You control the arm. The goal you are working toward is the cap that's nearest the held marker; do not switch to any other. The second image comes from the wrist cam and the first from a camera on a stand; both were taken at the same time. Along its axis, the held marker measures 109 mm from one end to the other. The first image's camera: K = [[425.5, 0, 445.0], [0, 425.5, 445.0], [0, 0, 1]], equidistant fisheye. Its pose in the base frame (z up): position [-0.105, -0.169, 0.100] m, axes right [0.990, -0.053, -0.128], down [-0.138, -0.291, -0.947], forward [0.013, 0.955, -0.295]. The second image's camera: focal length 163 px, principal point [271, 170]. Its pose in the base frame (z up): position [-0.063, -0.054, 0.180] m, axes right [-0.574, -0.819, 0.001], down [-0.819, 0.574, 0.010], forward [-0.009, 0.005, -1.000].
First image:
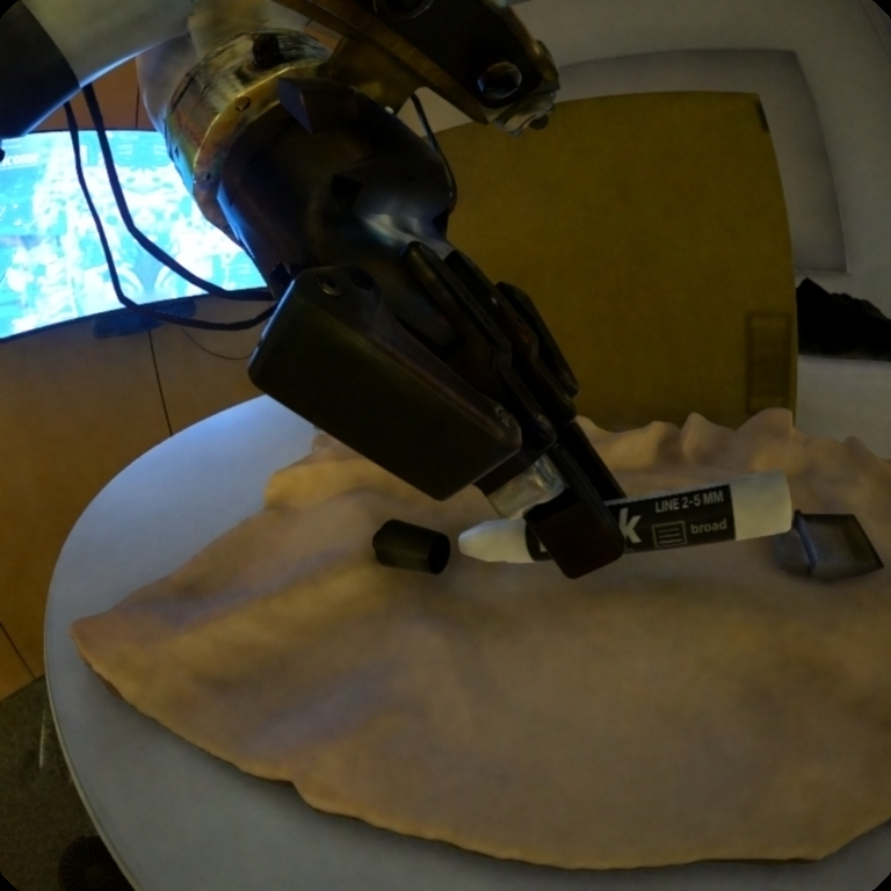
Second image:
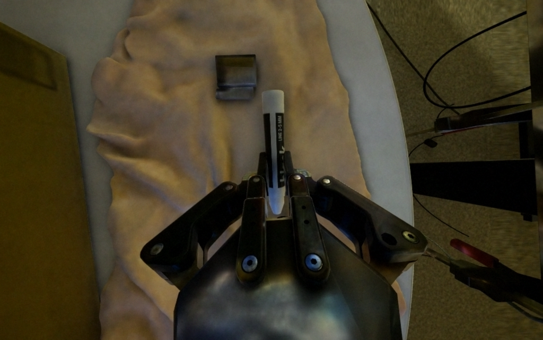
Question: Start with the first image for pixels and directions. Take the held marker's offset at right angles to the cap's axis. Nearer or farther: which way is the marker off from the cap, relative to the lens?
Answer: Farther
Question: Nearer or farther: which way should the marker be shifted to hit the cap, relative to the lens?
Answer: Nearer
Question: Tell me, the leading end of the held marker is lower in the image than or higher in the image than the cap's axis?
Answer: higher
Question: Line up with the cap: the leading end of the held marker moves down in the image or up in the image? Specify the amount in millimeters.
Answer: 5.9 mm down
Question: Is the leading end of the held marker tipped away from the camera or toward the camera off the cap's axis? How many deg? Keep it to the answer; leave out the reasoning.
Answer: 8 degrees away
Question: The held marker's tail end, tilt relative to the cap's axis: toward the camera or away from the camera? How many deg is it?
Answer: 8 degrees toward
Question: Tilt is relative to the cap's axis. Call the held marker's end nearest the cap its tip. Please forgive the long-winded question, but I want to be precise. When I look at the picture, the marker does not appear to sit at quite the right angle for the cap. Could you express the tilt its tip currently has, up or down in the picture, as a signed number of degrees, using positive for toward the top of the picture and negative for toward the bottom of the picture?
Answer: -13°
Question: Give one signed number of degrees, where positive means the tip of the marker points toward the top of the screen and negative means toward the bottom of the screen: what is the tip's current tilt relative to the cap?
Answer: -13
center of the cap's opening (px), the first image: [439, 554]
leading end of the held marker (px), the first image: [464, 543]
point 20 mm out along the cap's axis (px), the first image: [489, 564]
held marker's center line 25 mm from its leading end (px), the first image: [526, 537]
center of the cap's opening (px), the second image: [284, 218]
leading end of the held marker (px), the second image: [277, 212]
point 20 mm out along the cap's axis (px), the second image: [284, 198]
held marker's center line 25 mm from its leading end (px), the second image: [276, 188]
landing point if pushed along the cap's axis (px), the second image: [277, 218]
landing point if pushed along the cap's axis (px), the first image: [449, 540]
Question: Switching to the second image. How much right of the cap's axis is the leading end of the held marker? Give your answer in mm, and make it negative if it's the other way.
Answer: -7.2
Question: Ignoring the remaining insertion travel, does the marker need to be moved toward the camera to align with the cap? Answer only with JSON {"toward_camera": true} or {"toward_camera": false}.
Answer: {"toward_camera": false}
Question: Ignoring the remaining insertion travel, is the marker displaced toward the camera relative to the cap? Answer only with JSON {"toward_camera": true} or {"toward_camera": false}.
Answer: {"toward_camera": true}
